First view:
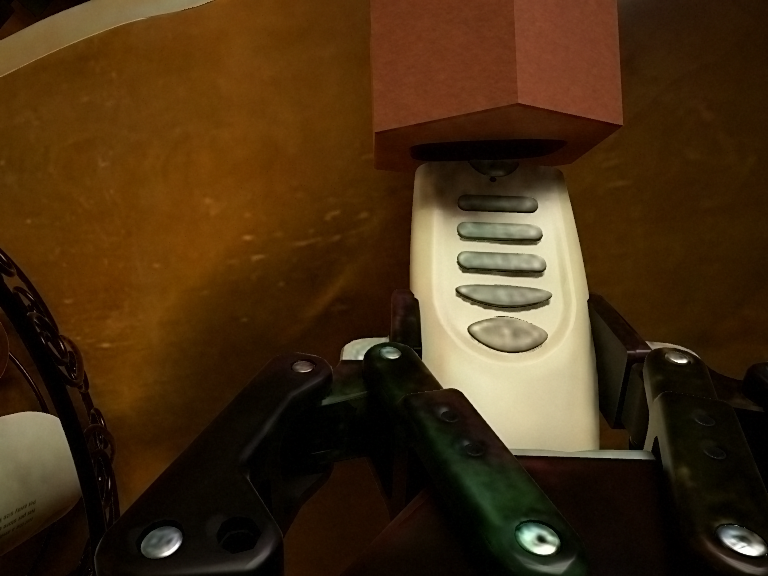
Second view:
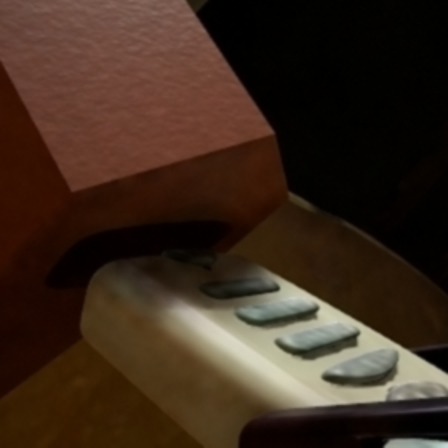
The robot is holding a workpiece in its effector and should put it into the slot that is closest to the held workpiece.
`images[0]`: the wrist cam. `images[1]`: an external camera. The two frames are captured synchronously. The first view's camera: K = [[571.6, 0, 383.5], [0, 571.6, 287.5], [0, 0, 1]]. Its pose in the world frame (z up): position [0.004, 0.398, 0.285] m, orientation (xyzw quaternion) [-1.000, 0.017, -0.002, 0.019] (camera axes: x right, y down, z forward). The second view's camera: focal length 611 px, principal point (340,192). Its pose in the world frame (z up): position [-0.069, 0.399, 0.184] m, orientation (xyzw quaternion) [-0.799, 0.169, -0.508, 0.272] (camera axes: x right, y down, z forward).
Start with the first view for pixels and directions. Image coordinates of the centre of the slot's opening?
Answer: (485,150)
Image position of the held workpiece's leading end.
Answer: (486,180)
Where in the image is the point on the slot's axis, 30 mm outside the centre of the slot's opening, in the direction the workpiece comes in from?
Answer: (489,240)
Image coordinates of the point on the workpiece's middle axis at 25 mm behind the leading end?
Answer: (490,241)
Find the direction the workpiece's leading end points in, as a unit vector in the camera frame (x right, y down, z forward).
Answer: [0.03, -0.86, 0.51]
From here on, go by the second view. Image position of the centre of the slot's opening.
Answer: (148,252)
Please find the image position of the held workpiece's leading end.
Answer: (166,290)
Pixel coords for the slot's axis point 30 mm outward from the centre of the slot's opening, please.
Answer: (211,365)
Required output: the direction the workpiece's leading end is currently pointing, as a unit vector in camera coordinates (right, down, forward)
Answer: [-0.80, -0.40, 0.45]
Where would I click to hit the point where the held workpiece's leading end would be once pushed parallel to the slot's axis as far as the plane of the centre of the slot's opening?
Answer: (146,254)
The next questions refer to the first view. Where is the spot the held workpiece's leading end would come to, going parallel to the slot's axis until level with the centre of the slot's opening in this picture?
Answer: (485,151)
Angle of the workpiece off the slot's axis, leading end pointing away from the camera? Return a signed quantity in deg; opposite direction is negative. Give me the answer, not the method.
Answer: 29.1
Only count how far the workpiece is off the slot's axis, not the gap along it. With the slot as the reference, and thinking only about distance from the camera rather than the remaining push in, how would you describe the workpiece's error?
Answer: Further from the camera than the target
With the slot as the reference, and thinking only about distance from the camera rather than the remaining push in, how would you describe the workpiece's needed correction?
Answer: Closer to the camera
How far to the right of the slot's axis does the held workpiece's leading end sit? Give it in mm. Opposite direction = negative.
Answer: -0.1
